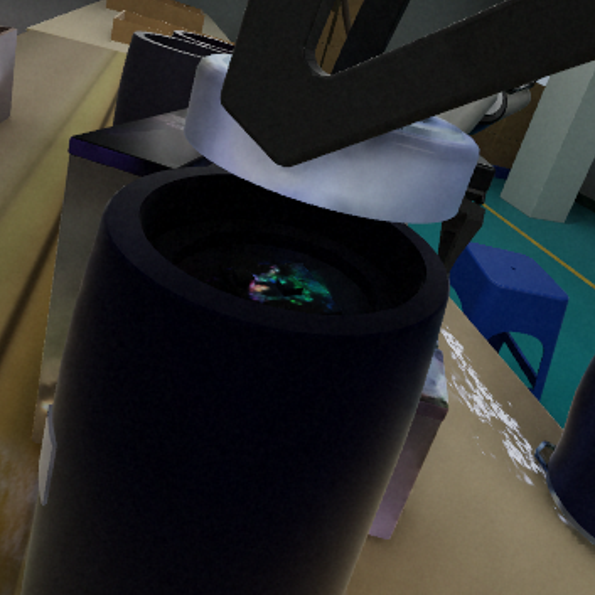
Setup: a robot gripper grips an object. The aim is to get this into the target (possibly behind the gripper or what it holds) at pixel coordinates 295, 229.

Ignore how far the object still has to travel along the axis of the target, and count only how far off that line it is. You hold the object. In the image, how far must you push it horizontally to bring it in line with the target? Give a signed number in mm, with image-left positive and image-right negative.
+3 mm
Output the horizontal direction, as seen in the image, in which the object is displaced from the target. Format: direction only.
right
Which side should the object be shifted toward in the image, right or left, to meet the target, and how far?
Left, 3 mm
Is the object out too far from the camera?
Yes
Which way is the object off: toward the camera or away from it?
Away from the camera, 2 mm.
